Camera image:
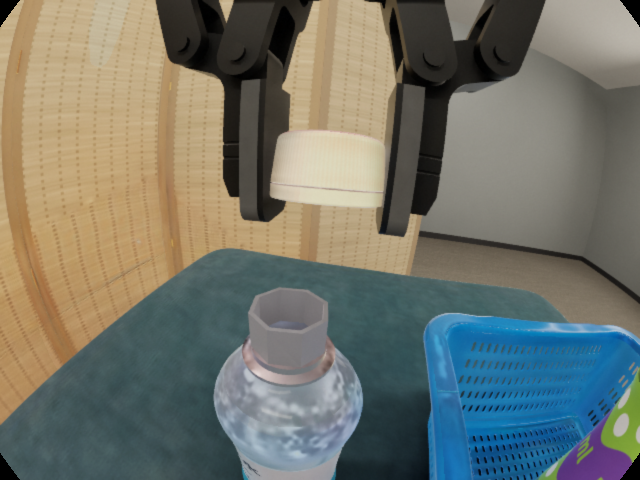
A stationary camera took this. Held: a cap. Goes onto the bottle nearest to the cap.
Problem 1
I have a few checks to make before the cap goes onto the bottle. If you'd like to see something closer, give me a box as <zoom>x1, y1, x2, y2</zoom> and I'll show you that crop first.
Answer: <zoom>170, 50, 450, 330</zoom>
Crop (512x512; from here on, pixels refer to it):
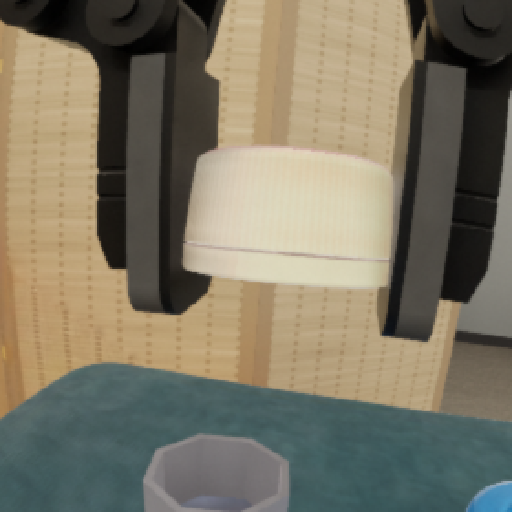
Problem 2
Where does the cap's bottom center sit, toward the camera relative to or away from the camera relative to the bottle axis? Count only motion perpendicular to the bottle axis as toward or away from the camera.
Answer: Away
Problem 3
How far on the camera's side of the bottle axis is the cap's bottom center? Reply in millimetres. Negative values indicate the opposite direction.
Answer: -3.6
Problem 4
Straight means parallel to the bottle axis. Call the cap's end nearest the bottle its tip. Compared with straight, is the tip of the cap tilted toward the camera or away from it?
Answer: The tip is tilted 6° toward the camera.
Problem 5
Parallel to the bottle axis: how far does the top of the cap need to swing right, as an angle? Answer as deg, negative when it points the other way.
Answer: 0
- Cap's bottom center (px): (286, 273)
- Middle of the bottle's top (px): (218, 471)
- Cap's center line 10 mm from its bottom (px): (291, 207)
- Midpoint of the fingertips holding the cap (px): (287, 268)
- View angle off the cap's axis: 85 degrees
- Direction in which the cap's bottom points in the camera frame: [-0.08, 0.97, 0.24]
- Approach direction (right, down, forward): [-0.08, 0.94, 0.34]
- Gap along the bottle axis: 33.4 mm
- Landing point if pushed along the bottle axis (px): (269, 462)
